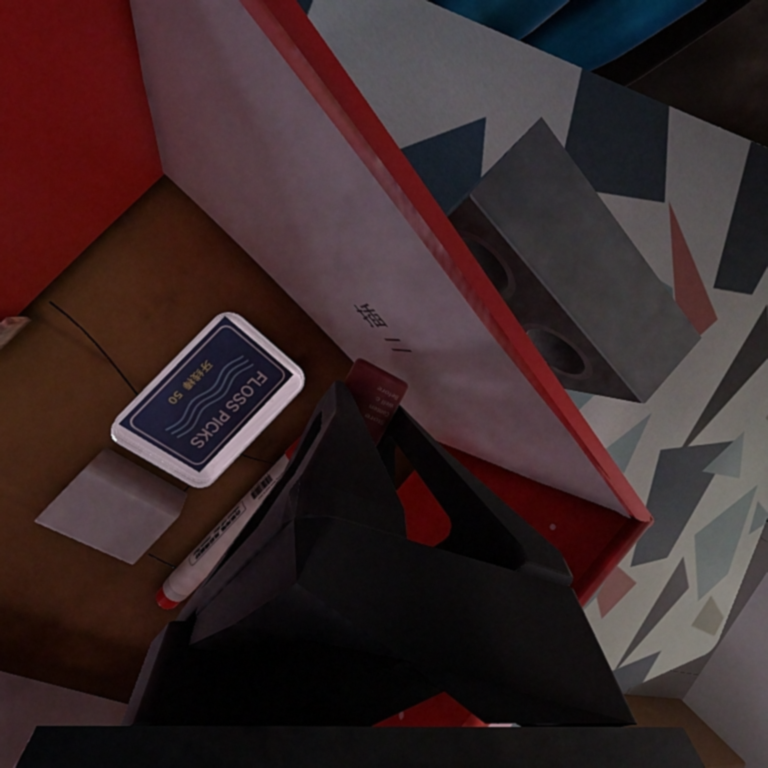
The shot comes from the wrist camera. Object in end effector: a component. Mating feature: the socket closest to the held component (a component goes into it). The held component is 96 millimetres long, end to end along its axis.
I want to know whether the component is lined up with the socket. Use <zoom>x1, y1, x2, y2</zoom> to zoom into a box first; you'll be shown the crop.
<zoom>250, 150, 520, 420</zoom>
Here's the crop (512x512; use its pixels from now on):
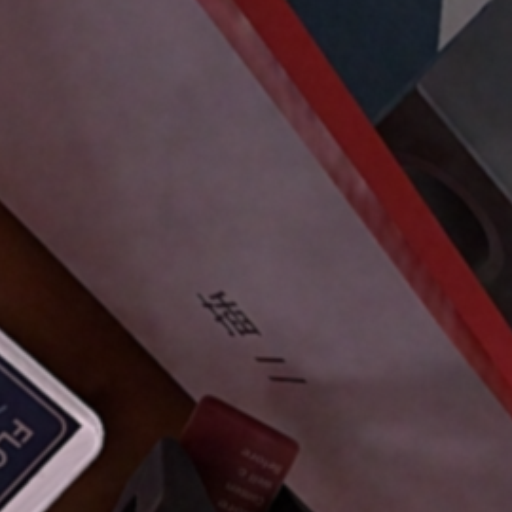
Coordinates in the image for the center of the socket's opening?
(434, 221)
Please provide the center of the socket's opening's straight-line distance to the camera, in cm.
14.2 cm
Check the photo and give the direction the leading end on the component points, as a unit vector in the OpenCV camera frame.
[0.48, -0.88, -0.05]
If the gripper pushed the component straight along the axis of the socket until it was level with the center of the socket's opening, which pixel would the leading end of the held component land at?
(433, 221)
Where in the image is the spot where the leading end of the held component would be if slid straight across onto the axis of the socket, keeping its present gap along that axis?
(255, 417)
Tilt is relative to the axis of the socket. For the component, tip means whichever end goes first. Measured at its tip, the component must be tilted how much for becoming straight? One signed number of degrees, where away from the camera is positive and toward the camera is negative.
+5°
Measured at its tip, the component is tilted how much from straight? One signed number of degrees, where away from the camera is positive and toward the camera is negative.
-5°
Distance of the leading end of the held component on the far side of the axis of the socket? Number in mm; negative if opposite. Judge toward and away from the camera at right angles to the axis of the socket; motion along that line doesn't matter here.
+0.4
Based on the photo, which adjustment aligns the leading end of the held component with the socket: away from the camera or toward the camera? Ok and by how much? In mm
Toward, 0.4 mm
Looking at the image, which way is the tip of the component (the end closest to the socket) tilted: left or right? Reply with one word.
left
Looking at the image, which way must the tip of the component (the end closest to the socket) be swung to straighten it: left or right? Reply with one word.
right
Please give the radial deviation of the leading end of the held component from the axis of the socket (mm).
0.4 mm
